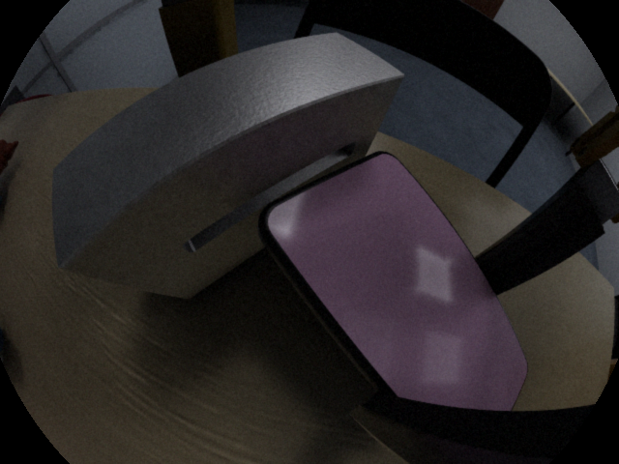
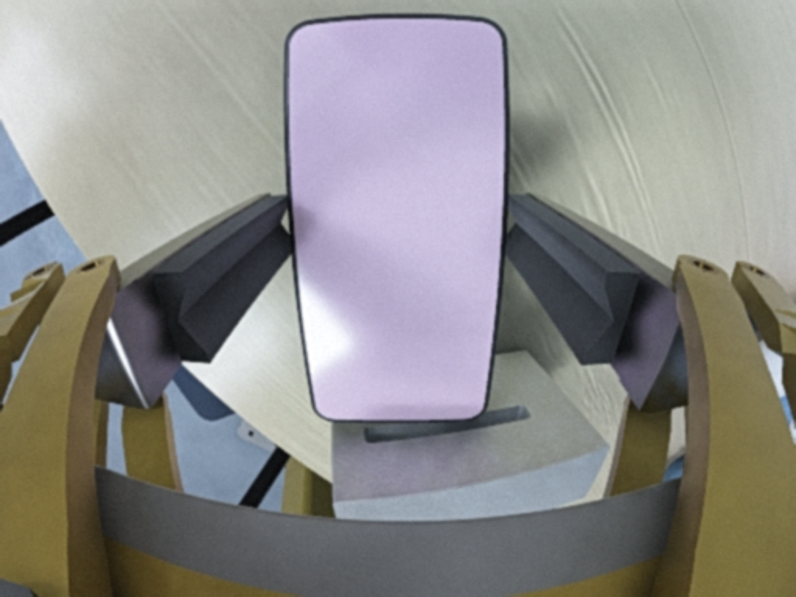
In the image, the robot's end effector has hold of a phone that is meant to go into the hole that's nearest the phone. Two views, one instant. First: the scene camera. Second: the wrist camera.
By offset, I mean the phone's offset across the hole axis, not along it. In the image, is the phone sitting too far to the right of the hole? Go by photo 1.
Yes

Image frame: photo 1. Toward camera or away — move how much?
12.3 mm toward the camera.

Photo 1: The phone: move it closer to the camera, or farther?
Closer

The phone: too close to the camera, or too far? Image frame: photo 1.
Too far

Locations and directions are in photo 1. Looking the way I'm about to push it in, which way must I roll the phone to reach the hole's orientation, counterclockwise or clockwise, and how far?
Counterclockwise, 9°.
